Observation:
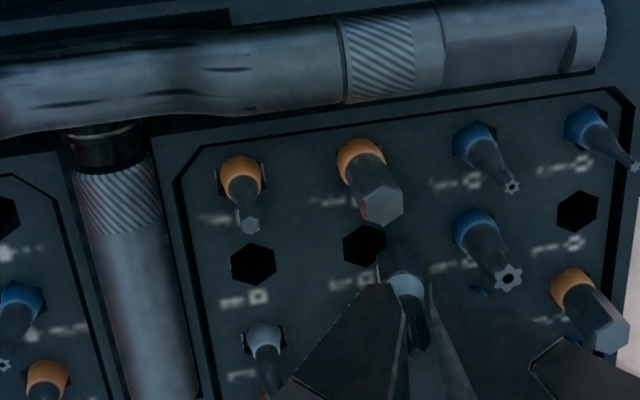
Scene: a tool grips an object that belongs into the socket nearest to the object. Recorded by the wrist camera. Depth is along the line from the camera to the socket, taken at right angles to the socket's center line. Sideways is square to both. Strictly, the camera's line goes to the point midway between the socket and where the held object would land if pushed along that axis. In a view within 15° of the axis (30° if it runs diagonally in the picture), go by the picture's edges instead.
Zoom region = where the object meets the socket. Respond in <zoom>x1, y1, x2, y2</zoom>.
<zoom>270, 170, 500, 400</zoom>
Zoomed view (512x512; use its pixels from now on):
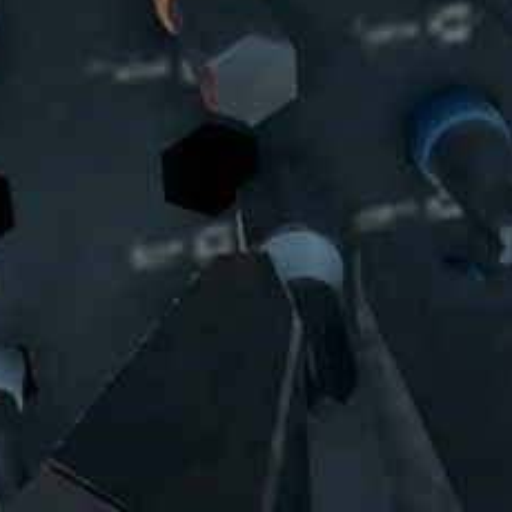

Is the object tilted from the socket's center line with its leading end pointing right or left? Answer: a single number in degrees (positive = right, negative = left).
7

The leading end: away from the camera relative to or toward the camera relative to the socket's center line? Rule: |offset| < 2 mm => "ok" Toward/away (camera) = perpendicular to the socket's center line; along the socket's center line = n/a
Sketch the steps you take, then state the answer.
Leading end at [281, 205], socket at [212, 169]
Gap along the axis ≈ 2.7 mm
Pushed straight in, it lands at [271, 185]
Its miss has a component of 39.2 px away from the camera
Scale that way ≈ 11.49 px/mm
Offset = 39.2 / 11.49 = 3.4 mm
Answer: Away

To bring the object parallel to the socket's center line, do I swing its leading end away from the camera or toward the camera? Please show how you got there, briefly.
Leading end at [281, 205]
20 mm back along its center line: [314, 356]
If it were straight, that would be at [367, 381]
The difference has a component of 40.4 px toward the camera
At about 12.69 px/mm, that's 40.4 / 12.69 = 3.2 mm
Its back end leans asin(3.2 / 20) = 9° that way, so its leading end points away from the camera
Answer: Toward
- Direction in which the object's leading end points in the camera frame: [0.00, -0.37, 0.93]
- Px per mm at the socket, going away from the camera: 11.6
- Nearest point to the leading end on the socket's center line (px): [220, 189]
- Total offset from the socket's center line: 4.8 mm
